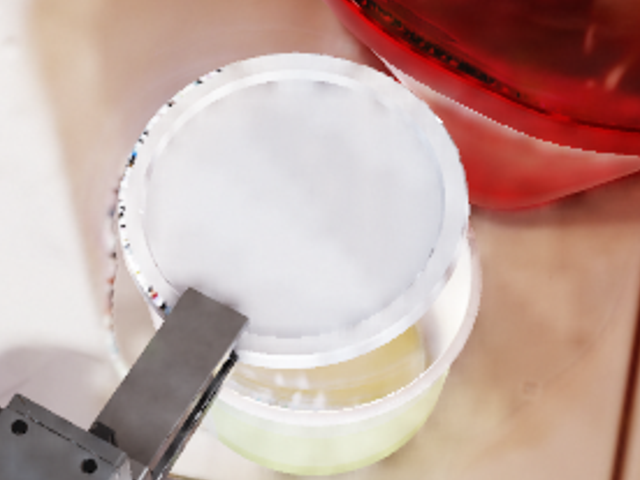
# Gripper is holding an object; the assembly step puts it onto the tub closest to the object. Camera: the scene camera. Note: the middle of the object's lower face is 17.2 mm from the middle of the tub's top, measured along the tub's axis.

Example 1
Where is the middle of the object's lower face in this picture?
(292, 211)
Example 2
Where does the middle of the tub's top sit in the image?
(310, 270)
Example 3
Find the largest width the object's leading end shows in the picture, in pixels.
350 px
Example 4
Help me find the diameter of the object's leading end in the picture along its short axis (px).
305 px
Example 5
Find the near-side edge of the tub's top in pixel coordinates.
(312, 424)
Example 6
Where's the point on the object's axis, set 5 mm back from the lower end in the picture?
(292, 204)
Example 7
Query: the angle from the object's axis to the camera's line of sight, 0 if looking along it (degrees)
28°
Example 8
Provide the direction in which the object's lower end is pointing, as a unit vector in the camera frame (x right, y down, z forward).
[0.13, 0.49, 0.86]
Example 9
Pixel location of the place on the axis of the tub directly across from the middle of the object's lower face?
(310, 248)
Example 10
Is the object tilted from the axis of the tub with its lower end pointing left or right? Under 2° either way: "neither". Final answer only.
neither
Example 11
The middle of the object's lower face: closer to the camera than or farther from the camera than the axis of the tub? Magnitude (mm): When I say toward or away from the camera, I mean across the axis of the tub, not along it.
Farther, 15 mm
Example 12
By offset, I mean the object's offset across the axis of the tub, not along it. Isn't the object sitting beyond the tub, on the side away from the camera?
Yes
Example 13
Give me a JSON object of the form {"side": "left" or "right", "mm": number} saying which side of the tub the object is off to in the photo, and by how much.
{"side": "left", "mm": 7}
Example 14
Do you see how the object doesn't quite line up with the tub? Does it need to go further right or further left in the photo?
It needs to go further right.
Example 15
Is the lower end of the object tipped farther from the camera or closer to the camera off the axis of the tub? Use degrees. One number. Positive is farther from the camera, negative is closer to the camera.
-1
